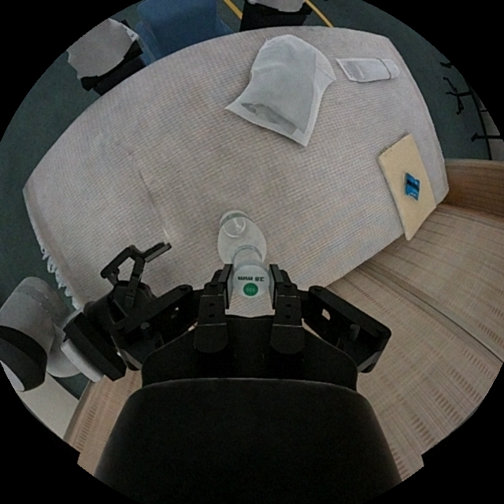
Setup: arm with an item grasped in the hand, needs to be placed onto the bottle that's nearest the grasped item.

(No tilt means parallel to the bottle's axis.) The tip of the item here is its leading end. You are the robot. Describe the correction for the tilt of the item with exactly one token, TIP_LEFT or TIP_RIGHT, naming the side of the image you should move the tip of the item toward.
TIP_LEFT

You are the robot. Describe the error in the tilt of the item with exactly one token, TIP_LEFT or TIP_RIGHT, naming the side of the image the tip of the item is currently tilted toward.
TIP_RIGHT

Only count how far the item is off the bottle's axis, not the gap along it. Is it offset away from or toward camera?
Away
